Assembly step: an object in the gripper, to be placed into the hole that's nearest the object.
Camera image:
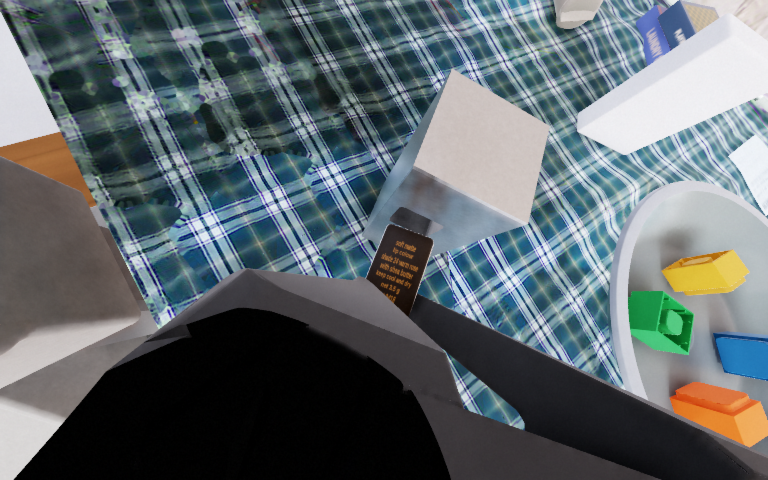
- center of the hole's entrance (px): (414, 223)
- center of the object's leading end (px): (409, 236)
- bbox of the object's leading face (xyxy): [387, 220, 435, 250]
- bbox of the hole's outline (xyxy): [387, 205, 445, 237]
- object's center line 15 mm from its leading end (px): (396, 270)
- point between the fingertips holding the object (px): (382, 300)
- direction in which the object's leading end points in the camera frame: [0.36, -0.89, 0.27]
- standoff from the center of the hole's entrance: 7.9 mm
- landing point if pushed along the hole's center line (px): (415, 220)
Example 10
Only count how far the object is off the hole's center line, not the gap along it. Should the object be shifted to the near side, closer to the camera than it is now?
No
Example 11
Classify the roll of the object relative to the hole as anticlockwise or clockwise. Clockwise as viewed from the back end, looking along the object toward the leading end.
anticlockwise
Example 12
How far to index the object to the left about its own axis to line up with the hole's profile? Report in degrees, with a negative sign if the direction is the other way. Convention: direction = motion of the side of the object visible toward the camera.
-14
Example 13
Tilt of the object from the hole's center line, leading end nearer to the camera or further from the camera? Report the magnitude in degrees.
1 degree nearer
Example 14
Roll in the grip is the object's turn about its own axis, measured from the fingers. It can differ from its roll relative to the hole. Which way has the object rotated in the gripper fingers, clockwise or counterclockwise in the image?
Counterclockwise
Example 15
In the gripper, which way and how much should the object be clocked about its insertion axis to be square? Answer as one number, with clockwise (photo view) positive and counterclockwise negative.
15°
